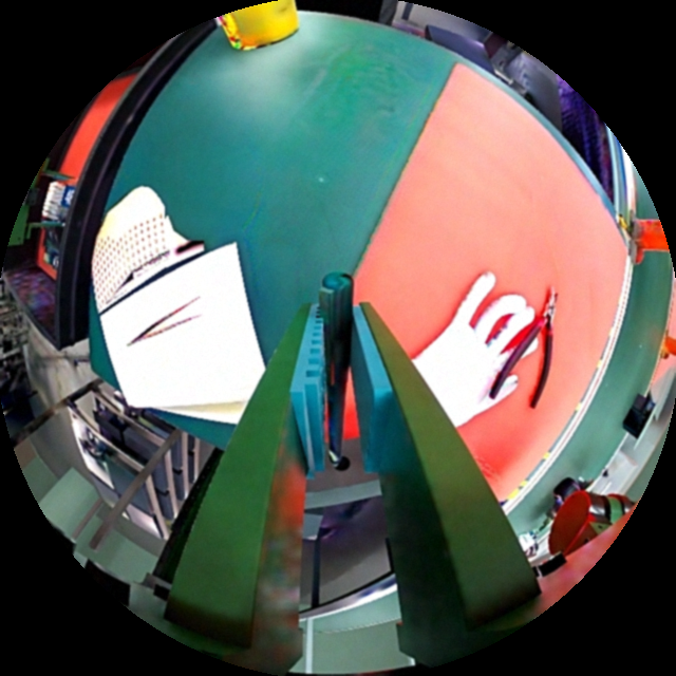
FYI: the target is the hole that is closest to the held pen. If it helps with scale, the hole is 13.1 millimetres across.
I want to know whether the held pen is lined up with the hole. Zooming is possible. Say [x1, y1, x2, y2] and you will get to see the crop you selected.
[280, 410, 390, 520]
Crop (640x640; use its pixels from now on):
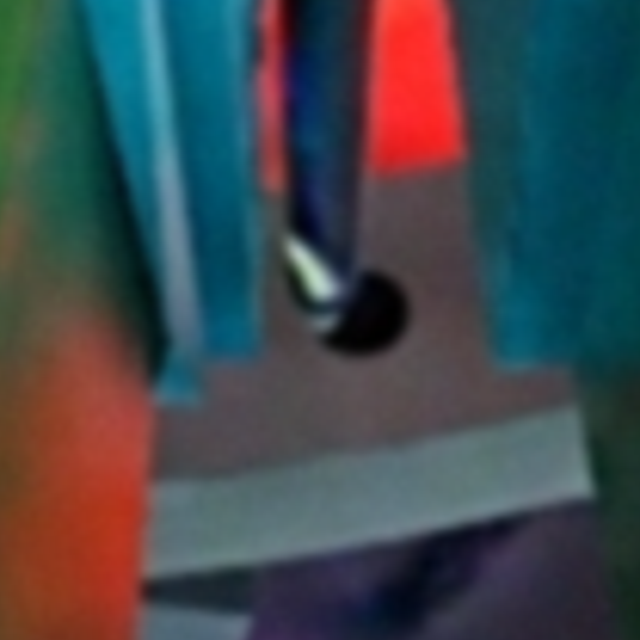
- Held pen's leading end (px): (323, 326)
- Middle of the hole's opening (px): (358, 311)
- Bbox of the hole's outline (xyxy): [308, 268, 409, 355]
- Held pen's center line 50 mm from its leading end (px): (324, 160)
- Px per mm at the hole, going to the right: 7.9
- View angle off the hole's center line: 26 degrees
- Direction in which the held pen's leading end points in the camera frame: [-0.01, 0.76, 0.65]
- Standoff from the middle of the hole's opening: 4.1 mm
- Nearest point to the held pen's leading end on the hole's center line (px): (358, 297)
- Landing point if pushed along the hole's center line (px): (323, 339)

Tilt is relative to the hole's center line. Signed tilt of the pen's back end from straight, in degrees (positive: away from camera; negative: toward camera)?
-7°

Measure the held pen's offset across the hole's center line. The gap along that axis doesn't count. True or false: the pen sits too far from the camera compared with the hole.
False

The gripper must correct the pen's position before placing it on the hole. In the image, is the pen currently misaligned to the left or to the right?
To the left

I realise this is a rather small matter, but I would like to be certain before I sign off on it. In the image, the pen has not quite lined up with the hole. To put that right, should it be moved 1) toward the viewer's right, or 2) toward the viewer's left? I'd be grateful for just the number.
1

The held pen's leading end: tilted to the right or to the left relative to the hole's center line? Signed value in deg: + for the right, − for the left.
-1

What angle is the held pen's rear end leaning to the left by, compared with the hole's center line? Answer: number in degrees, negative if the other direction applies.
-1
